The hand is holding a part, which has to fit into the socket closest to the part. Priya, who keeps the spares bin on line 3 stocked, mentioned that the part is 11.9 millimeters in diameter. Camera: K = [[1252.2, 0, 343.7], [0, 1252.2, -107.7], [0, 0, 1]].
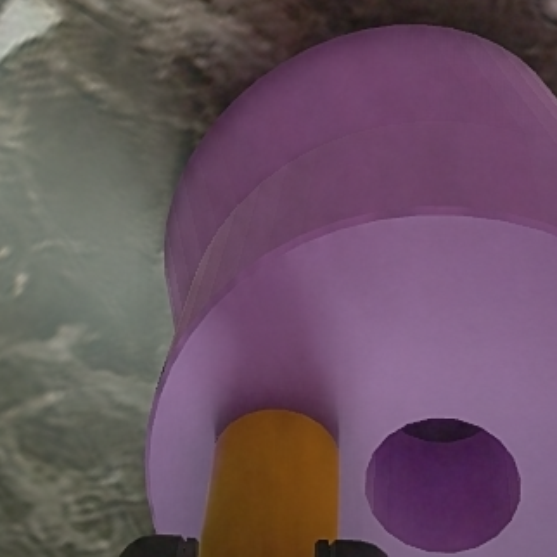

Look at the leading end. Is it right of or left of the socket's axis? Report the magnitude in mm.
left, 15.9 mm
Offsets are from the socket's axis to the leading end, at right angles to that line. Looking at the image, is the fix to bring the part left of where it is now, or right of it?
The fix is to bring it right.
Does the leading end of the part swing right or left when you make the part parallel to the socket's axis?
right
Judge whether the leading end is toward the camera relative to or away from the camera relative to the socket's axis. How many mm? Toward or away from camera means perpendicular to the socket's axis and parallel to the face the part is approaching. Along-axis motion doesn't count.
toward, 2.7 mm
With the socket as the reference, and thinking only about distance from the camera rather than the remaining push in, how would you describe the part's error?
Closer to the camera than the target
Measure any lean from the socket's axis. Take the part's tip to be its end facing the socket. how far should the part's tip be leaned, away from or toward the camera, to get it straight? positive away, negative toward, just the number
+5°
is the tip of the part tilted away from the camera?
no
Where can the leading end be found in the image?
(277, 451)
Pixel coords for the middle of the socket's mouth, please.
(442, 486)
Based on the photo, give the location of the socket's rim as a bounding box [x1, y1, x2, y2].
[365, 418, 520, 552]
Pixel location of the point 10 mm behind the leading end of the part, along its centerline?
(270, 536)
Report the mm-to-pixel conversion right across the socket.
10.5
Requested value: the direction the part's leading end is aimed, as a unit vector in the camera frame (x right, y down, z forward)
[0.01, -0.32, 0.95]
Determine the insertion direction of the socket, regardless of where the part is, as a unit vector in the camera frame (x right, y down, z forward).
[0.06, -0.23, 0.97]
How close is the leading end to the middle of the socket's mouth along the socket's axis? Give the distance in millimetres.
0.7 mm
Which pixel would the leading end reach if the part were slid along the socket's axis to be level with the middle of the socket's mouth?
(277, 446)
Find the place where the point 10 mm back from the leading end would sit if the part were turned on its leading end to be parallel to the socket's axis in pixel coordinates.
(264, 527)
